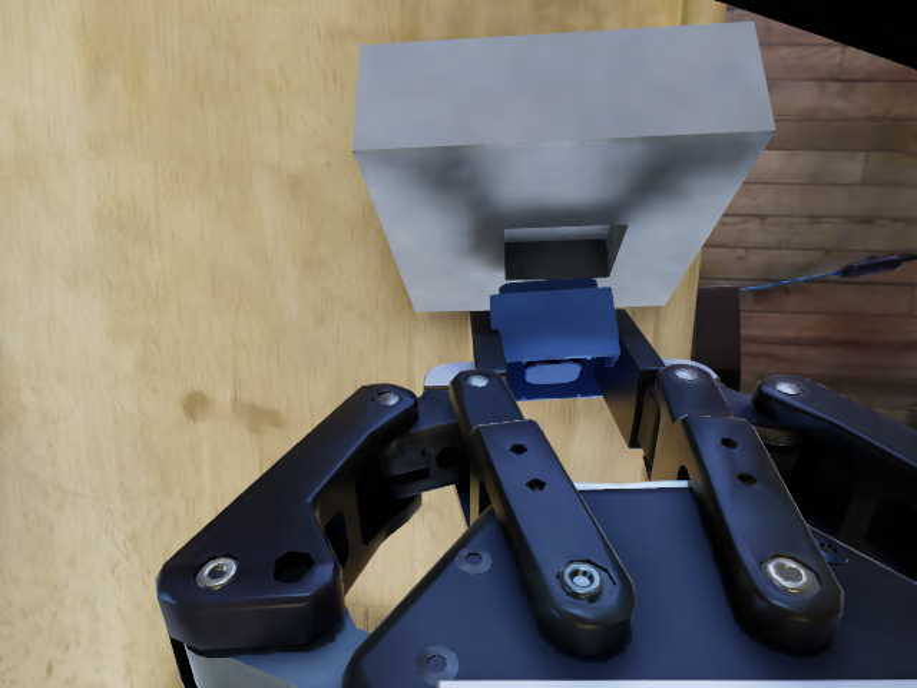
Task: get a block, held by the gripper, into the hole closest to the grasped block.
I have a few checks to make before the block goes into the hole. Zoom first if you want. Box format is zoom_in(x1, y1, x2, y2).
zoom_in(370, 150, 690, 470)
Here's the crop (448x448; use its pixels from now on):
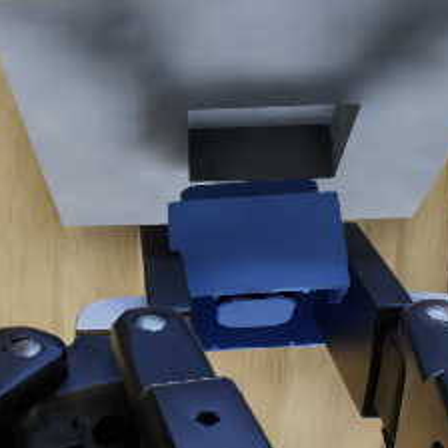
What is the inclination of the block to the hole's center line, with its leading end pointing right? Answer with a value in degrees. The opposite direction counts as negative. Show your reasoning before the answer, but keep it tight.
Leading end at (246, 213)
20 mm back along its center line: (255, 304)
If it were straight, that would be at (250, 307)
The difference has a component of 4.6 px right
At about 5.16 px/mm, that's 4.6 / 5.16 = 0.9 mm
Its back end leans asin(0.9 / 20) = 3° that way, so its leading end points left
Final answer: -3
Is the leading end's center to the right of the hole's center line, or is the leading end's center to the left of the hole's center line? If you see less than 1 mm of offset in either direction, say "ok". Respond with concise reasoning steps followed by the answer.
Leading end at (246, 213), hole at (267, 146)
Gap along the axis ≈ 14.7 mm
Pushed straight in, it lands at (243, 148)
Its miss has a component of 24.0 px left
Scale that way ≈ 4.83 px/mm
Offset = 24.0 / 4.83 = 5.0 mm
Final answer: Left
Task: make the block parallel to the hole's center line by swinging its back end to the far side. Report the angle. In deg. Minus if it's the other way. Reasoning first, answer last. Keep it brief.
If it were straight, the block would be seen about 67° from end-on
It's seen about 62° from end-on
Its back end leans 67 - 62 = 5° to the near side, so its leading end points to the far side
Final answer: +5
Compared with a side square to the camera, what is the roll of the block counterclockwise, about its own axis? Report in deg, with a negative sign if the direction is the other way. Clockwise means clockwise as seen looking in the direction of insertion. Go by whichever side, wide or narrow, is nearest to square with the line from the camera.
-5
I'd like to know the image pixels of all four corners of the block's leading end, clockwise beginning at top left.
(179, 185), (319, 175), (304, 238), (183, 246)
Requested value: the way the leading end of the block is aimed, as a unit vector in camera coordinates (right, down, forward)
[-0.02, -0.91, 0.42]
